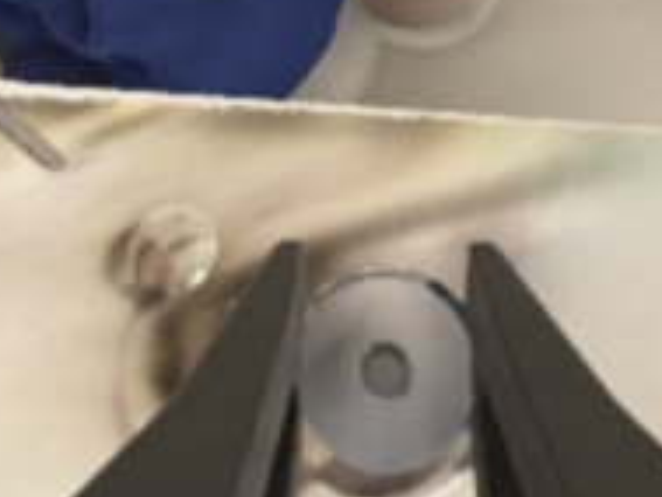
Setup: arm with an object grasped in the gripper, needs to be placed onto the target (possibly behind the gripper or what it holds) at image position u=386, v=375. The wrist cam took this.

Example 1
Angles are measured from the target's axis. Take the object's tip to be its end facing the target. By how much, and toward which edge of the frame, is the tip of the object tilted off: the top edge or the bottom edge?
11° toward the top edge
